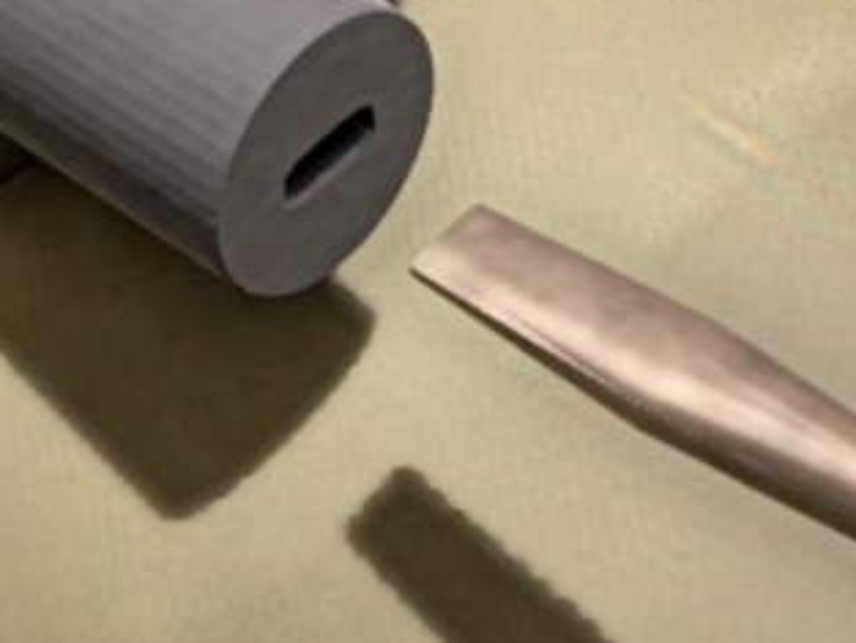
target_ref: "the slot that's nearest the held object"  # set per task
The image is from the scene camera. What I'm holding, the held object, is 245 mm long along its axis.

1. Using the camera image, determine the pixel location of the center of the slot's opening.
(330, 155)

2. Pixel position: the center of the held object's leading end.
(445, 239)

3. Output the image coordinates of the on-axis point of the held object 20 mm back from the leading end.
(706, 392)

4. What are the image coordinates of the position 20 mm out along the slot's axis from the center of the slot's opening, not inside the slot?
(573, 301)

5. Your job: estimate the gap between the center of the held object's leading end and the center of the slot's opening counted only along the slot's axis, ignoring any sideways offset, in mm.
9.4 mm

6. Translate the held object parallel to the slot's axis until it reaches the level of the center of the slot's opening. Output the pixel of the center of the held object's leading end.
(337, 173)

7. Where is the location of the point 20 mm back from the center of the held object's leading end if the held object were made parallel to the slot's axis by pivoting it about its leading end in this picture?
(705, 396)

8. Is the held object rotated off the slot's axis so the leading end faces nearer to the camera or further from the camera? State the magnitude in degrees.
Further, 1 deg

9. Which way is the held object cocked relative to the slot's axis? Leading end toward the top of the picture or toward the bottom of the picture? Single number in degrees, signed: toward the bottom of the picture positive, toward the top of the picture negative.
1

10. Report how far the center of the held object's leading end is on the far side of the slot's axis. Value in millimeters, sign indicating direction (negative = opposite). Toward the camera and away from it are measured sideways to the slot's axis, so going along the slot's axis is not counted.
1.9

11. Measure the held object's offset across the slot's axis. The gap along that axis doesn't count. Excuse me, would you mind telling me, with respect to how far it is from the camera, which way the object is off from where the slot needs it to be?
Too far from the camera
